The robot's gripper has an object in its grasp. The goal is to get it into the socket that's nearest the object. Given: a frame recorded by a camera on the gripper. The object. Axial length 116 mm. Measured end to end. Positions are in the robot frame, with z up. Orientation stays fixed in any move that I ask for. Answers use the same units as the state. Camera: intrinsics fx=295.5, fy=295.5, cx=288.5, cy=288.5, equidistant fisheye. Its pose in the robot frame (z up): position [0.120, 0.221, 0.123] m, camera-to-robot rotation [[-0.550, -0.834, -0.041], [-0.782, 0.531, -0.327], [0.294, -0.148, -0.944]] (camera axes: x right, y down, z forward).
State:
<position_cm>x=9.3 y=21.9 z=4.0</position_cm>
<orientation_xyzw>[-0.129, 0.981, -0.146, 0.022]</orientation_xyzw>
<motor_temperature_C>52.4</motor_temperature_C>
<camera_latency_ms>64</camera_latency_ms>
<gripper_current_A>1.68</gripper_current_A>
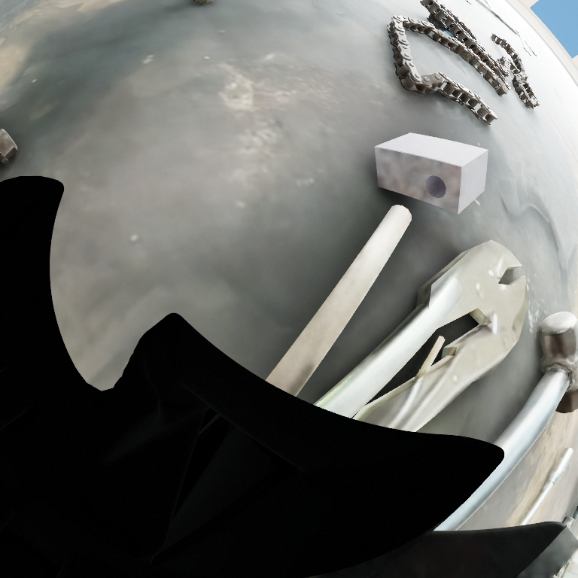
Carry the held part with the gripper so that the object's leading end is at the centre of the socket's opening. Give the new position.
x=9.4 y=19.3 z=4.4
